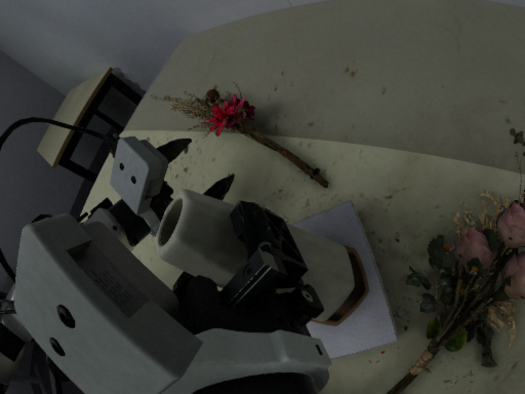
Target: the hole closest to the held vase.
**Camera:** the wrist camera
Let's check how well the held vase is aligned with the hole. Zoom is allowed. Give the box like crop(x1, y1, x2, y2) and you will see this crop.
crop(150, 114, 430, 394)
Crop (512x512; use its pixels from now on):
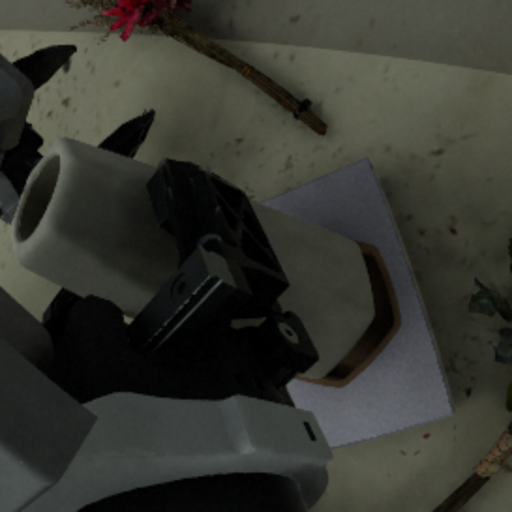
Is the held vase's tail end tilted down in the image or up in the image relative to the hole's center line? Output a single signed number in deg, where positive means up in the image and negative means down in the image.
1
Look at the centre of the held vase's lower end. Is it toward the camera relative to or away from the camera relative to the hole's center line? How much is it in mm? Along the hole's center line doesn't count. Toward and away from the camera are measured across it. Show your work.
Leading end at [312, 305], hole at [321, 309]
Gap along the axis ≈ 14.9 mm
Pushed straight in, it lands at [320, 308]
Its miss has a component of 1.4 px away from the camera
Scale that way ≈ 1.84 px/mm
Offset = 1.4 / 1.84 = 0.8 mm
So: Away, 0.8 mm
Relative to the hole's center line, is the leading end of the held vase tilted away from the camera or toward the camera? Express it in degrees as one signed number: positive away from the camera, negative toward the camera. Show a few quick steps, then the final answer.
If it were straight, the held vase would be seen about 17° from end-on
It's seen about 40° from end-on
Its tail end leans 40 - 17 = 23° away from the camera, so its leading end points toward the camera
So: -23
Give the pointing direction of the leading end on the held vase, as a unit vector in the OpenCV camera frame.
[0.74, 0.42, 0.52]
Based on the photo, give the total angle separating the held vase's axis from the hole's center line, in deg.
22°
